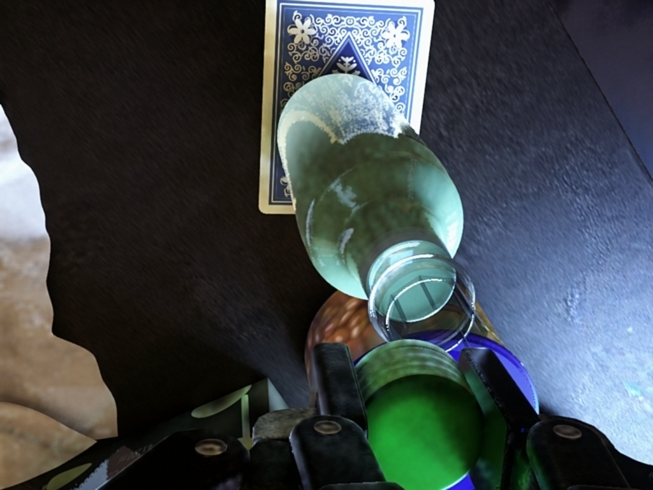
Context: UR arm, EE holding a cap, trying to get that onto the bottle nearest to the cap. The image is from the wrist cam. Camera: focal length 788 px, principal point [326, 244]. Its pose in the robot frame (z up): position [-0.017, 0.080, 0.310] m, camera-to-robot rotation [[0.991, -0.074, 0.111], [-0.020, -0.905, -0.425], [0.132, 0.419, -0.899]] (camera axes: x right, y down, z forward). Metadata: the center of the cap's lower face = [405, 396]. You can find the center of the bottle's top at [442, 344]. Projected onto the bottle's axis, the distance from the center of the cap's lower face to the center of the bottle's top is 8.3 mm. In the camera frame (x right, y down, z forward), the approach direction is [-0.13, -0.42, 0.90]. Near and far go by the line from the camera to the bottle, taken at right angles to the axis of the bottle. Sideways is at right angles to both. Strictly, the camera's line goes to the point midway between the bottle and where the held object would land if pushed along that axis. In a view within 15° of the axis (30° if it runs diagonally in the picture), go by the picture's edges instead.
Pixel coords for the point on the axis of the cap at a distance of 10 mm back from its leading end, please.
[413, 418]
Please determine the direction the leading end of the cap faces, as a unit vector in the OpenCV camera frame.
[-0.05, -0.25, 0.97]
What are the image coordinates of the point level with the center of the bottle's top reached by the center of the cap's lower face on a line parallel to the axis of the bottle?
[397, 373]
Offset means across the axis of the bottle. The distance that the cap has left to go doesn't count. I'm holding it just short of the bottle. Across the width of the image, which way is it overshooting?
To the left.
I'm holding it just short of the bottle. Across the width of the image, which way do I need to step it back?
To the right.
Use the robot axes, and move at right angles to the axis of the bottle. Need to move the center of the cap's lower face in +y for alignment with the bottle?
Yes
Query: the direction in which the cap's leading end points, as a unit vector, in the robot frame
[0.07, -0.19, -0.98]
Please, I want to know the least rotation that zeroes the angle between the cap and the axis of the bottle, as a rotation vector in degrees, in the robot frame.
[11, 4, 0]
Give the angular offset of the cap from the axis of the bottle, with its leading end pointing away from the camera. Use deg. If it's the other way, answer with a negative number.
11.6
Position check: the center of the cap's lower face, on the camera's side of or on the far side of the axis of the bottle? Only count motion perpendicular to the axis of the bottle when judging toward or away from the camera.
Far side
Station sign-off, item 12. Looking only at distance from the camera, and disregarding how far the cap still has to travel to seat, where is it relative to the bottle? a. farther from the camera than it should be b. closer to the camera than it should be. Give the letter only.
a
